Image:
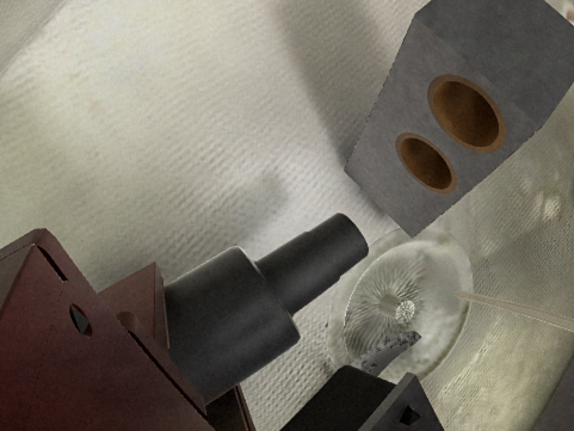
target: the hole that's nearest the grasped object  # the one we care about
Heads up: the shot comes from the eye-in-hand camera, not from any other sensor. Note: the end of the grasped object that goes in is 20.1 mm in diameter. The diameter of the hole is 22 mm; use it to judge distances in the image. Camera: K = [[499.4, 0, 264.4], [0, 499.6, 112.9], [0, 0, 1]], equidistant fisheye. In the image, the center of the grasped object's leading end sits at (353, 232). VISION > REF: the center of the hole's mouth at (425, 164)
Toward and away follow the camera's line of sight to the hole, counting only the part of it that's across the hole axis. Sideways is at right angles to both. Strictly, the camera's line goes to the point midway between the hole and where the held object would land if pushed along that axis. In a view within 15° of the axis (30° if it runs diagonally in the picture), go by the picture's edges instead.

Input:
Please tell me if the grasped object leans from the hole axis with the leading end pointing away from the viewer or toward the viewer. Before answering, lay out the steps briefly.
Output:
If it were straight, the grasped object would be seen about 72° from end-on
It's seen about 76° from end-on
Its back end leans 76 - 72 = 4° away from the viewer, so its leading end points toward the viewer
Answer: toward
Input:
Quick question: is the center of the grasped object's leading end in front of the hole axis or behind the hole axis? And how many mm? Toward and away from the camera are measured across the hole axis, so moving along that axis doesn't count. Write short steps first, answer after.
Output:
Leading end at (353, 232), hole at (425, 164)
Gap along the axis ≈ 31.7 mm
Pushed straight in, it lands at (415, 171)
Its miss has a component of 12.0 px away from the viewer
Scale that way ≈ 1.42 px/mm
Offset = 12.0 / 1.42 = 8.5 mm
Answer: behind, 8.5 mm
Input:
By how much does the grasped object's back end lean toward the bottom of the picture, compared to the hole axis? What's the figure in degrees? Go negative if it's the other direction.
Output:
-8
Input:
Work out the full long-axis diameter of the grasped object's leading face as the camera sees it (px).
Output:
53 px
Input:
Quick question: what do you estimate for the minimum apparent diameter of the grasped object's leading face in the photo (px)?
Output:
13 px
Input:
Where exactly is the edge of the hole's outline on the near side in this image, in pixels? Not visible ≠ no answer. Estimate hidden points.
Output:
(437, 151)
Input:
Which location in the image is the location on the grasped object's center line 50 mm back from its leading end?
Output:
(223, 321)
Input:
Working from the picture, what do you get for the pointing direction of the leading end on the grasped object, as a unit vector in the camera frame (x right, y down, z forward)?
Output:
[0.83, -0.51, 0.23]
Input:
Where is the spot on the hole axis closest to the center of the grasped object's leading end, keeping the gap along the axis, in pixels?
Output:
(361, 228)
